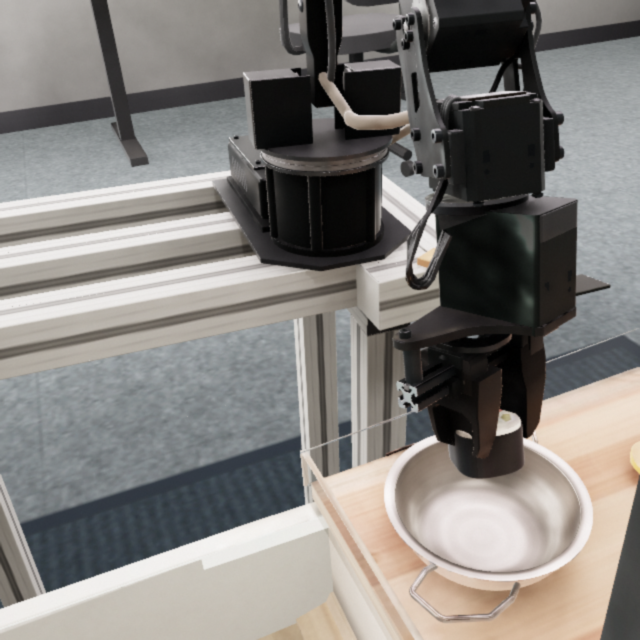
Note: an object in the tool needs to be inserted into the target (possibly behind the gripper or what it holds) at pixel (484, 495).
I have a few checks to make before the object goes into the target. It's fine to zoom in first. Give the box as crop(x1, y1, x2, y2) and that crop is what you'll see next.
crop(220, 290, 570, 640)
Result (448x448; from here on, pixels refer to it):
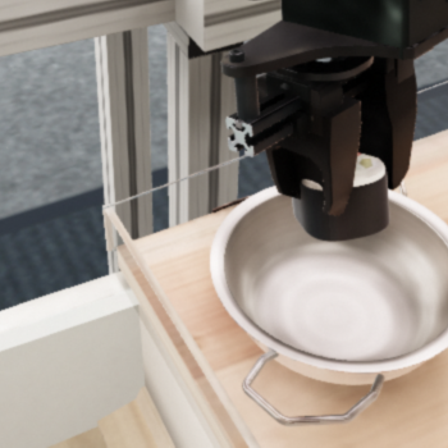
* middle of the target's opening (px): x=338, y=262
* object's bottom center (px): x=341, y=216
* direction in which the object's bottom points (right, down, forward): [0.16, 0.94, 0.30]
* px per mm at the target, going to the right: 2.8
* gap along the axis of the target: 23.0 mm
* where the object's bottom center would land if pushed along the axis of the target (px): x=337, y=263
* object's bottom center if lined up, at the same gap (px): x=342, y=216
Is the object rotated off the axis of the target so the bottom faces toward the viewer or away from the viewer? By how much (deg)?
toward, 11 degrees
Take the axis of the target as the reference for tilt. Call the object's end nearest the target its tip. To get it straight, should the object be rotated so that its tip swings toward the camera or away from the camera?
Away from the camera
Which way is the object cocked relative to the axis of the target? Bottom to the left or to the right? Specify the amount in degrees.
right, 9 degrees
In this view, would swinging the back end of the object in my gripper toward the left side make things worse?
Yes
